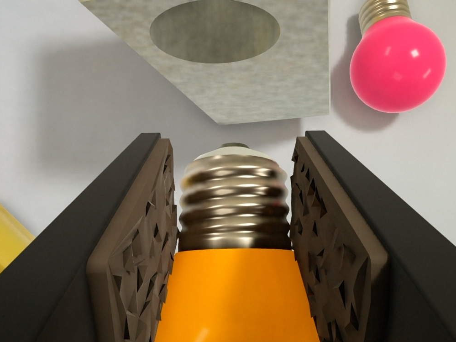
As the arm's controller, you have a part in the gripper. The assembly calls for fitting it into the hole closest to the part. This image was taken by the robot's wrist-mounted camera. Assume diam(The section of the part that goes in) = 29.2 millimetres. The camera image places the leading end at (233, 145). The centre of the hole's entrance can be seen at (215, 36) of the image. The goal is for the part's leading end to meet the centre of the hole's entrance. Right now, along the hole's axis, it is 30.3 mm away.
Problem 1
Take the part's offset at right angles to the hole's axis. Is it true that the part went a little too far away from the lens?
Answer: No
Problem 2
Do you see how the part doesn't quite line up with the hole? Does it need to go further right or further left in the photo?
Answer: It needs to go further left.
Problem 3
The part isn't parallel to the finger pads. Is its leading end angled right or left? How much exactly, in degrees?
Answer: 0°
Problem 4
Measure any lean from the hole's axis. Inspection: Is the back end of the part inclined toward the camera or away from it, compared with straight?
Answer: The back end is inclined 8° toward the camera.
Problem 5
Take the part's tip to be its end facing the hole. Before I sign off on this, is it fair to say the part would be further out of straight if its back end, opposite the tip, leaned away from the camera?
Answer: No
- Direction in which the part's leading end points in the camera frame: [-0.01, -0.97, 0.26]
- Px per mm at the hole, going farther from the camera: 1.8
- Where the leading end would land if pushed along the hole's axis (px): (229, 24)
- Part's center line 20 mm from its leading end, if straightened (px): (235, 230)
